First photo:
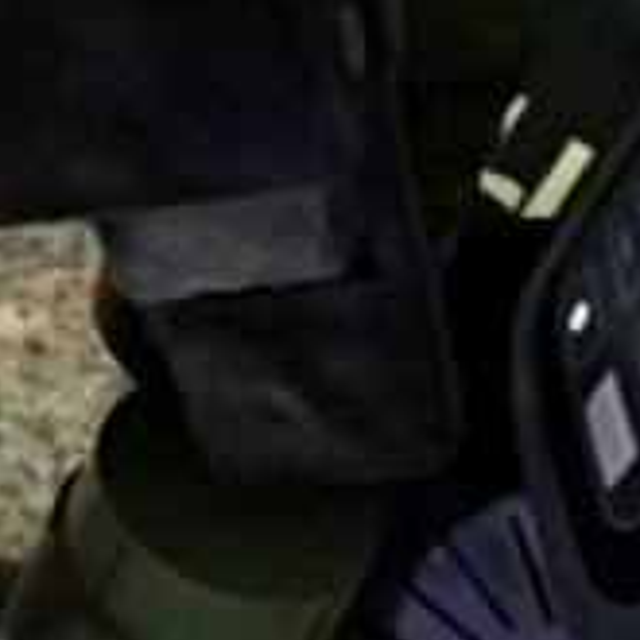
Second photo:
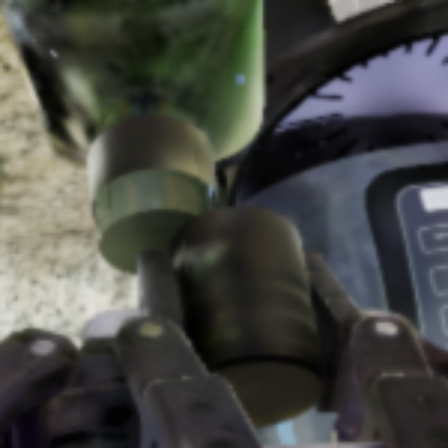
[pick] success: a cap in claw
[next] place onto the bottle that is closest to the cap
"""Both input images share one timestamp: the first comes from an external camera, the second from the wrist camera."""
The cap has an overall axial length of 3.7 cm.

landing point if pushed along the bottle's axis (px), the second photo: x=231, y=235
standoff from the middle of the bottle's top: 4.5 mm
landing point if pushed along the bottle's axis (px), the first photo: x=233, y=356

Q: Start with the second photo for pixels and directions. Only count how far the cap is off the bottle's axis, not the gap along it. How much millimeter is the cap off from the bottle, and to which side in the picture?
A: 17.2 mm to the right

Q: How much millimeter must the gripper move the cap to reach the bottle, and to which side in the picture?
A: 17.2 mm to the left
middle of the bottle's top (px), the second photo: x=157, y=245
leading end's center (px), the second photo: x=233, y=251
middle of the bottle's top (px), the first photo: x=240, y=482
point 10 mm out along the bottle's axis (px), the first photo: x=277, y=406
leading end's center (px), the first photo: x=248, y=323

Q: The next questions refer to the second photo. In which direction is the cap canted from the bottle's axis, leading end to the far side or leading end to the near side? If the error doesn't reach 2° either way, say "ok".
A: far side

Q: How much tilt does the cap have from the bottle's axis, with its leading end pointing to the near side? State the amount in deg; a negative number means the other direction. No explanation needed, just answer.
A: -5
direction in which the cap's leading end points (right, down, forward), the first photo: [-0.20, 0.70, 0.69]
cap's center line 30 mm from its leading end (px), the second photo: x=248, y=366
